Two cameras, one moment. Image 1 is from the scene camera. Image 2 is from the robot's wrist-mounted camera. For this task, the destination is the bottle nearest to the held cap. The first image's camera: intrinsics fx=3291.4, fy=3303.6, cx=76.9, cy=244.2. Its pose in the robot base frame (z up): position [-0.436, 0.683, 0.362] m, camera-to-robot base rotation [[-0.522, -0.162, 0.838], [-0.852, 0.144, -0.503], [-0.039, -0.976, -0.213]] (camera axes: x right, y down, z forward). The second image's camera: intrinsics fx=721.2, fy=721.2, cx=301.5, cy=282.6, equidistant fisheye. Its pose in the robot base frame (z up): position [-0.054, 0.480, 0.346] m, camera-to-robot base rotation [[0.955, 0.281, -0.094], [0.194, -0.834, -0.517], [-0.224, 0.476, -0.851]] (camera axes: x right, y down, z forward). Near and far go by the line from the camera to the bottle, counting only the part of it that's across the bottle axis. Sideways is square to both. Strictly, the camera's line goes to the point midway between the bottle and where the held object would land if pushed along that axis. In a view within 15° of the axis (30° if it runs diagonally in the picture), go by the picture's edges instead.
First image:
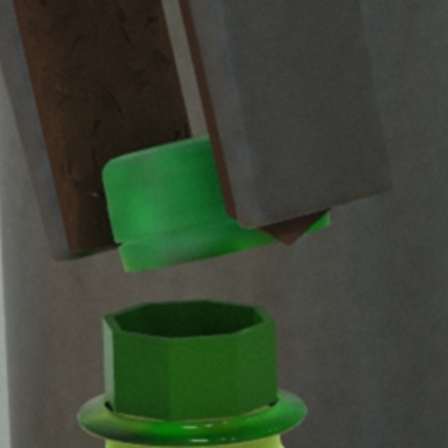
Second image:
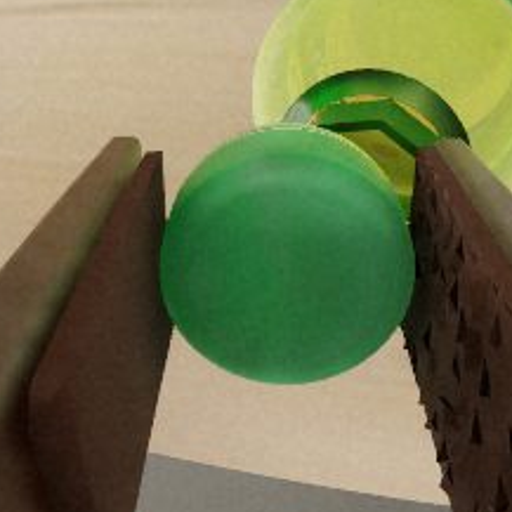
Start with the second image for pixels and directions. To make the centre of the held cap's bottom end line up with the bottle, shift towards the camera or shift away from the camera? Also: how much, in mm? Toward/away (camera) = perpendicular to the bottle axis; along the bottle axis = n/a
Towards, 4 mm

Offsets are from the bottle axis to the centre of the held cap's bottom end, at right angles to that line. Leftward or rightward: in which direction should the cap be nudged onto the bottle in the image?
Rightward

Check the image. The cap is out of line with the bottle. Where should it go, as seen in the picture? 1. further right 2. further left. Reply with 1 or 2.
1

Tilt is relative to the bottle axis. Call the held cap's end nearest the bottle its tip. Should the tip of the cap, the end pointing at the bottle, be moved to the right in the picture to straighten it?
Yes

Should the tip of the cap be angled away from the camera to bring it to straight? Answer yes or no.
no

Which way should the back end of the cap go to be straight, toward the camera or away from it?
Away from the camera, by 7°.
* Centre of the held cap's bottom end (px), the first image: (227, 247)
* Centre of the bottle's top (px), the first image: (188, 318)
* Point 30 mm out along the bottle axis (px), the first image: (181, 107)
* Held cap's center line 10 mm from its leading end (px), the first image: (211, 176)
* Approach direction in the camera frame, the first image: [0.04, 0.98, 0.21]
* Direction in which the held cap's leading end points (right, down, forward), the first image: [0.23, 0.97, 0.05]
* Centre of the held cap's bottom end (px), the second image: (286, 230)
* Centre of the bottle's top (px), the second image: (359, 200)
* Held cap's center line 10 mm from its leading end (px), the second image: (287, 264)
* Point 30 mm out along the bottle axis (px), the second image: (314, 307)
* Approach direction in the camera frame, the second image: [0.22, -0.48, 0.85]
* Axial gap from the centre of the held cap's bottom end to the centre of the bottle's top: 11 mm
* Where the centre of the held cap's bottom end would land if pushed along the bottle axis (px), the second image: (305, 198)
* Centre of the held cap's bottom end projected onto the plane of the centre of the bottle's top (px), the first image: (230, 326)

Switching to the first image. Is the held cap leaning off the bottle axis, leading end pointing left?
No
